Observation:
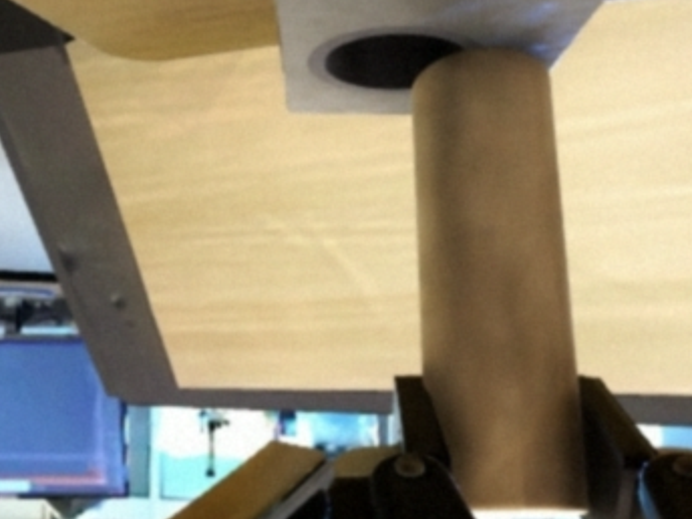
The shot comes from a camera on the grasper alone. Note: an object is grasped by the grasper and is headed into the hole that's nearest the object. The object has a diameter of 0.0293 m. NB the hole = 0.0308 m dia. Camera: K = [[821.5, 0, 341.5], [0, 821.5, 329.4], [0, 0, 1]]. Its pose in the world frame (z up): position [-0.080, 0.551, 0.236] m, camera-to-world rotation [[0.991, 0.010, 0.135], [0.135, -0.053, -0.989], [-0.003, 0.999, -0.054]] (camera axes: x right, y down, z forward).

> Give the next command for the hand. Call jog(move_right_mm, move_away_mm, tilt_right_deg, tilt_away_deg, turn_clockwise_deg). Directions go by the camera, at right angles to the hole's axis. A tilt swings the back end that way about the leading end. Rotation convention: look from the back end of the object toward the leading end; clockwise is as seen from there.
jog(-17.3, -6.3, -2, 13, 0)
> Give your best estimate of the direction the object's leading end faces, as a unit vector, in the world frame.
[0.02, -0.23, -0.97]
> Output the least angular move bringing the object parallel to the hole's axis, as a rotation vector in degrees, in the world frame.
[13, 1, 0]
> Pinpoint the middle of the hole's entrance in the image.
(397, 64)
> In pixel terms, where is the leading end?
(479, 86)
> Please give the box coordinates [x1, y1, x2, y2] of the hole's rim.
[324, 33, 471, 89]
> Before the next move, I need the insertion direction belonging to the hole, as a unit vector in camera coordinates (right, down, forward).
[0.00, -1.00, 0.05]
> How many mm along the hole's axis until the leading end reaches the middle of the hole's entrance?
3.3 mm
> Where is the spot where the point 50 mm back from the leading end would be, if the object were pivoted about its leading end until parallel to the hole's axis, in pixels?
(481, 319)
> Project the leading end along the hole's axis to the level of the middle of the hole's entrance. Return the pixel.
(479, 71)
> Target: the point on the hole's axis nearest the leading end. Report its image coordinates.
(397, 79)
